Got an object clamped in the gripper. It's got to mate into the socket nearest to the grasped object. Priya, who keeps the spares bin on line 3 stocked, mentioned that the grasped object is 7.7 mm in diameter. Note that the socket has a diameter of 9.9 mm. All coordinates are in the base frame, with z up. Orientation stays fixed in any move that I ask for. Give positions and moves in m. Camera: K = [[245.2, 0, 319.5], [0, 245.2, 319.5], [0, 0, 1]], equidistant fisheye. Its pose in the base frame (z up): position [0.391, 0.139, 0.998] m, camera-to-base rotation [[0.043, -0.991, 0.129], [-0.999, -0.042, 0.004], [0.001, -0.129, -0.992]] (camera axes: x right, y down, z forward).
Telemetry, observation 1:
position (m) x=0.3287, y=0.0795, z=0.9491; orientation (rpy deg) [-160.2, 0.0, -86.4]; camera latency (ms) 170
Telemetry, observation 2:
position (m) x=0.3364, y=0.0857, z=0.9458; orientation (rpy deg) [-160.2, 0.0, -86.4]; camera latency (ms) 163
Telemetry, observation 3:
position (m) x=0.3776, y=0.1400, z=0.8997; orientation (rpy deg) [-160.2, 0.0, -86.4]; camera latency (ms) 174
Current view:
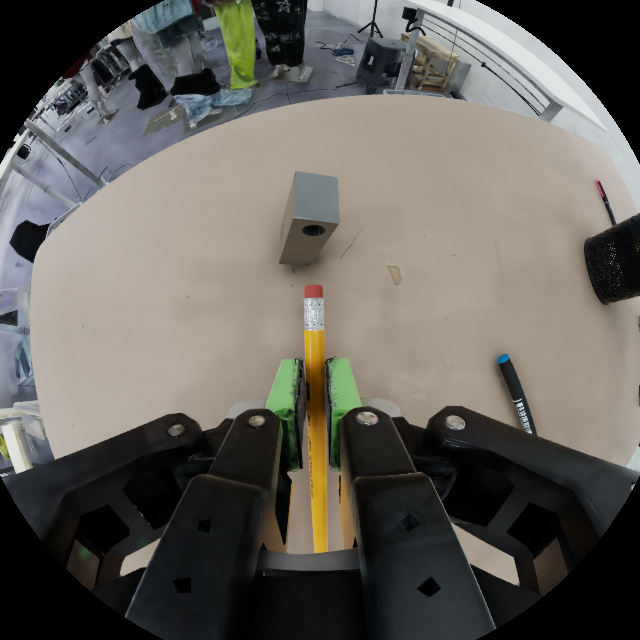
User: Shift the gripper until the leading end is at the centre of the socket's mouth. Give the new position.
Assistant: x=0.4026, y=0.1413, z=0.8966

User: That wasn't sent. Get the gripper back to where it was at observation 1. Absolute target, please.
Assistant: x=0.3287, y=0.0795, z=0.9491

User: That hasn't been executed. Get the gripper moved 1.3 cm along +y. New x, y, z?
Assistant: x=0.3776, y=0.1530, z=0.8997
